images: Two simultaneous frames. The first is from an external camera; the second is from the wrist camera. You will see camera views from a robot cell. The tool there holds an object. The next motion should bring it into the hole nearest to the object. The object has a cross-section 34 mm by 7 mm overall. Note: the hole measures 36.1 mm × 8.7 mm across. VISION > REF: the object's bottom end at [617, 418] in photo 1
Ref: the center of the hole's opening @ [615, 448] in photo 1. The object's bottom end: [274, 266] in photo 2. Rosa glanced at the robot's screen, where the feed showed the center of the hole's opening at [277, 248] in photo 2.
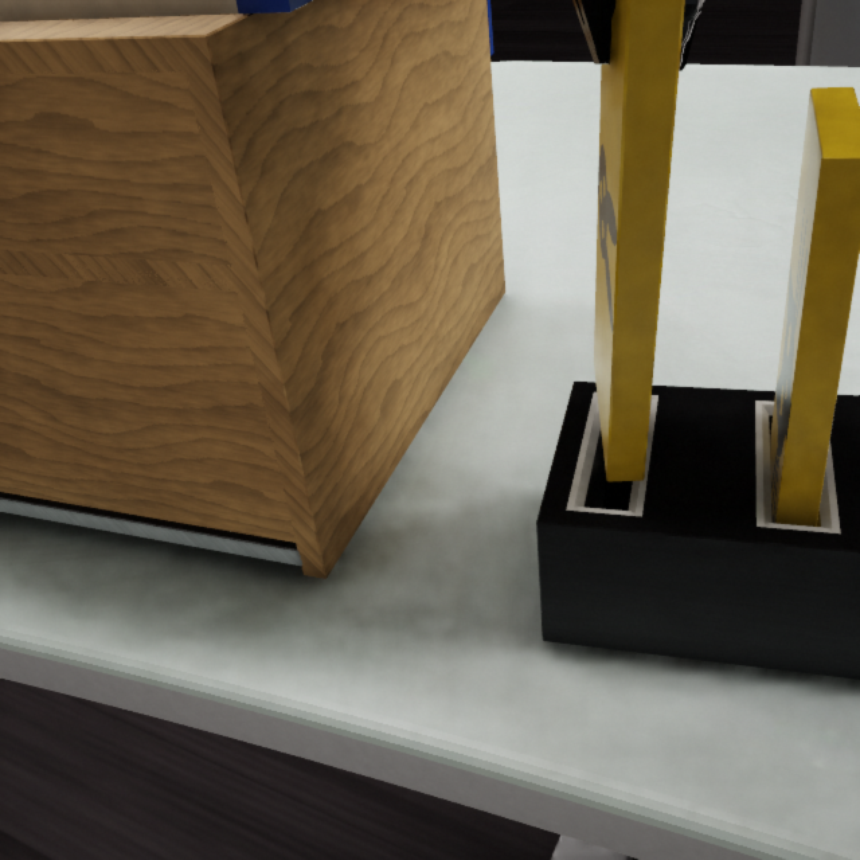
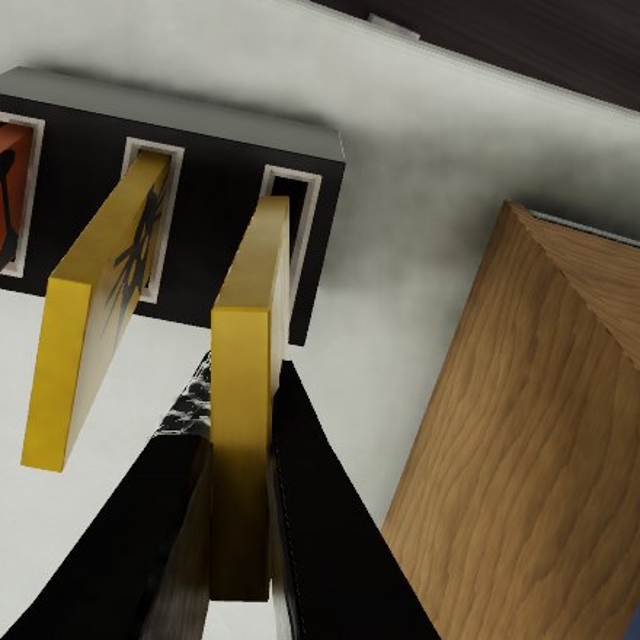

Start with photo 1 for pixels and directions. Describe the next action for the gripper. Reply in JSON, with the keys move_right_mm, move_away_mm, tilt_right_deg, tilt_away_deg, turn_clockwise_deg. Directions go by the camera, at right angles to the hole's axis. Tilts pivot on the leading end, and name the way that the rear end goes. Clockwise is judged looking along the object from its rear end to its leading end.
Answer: {"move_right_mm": -0.3, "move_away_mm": -2.0, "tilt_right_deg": -2, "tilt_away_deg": 11, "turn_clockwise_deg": 11}
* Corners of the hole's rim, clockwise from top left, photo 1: [600, 396], [649, 399], [633, 509], [576, 504]
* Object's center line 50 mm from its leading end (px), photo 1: [628, 204]
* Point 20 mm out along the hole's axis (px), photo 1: [616, 363]
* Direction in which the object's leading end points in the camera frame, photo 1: [0.10, 0.69, 0.72]
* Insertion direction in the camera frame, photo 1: [0.10, 0.82, 0.56]
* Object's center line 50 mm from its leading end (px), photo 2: [261, 335]
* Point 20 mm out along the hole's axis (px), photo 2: [274, 285]
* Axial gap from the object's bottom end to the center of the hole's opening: 0.61 cm
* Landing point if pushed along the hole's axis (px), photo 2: [275, 255]
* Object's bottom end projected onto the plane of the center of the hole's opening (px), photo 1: [617, 442]
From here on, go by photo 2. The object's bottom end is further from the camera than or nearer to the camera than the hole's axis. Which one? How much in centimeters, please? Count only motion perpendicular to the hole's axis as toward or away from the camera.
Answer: Further, 0.20 cm
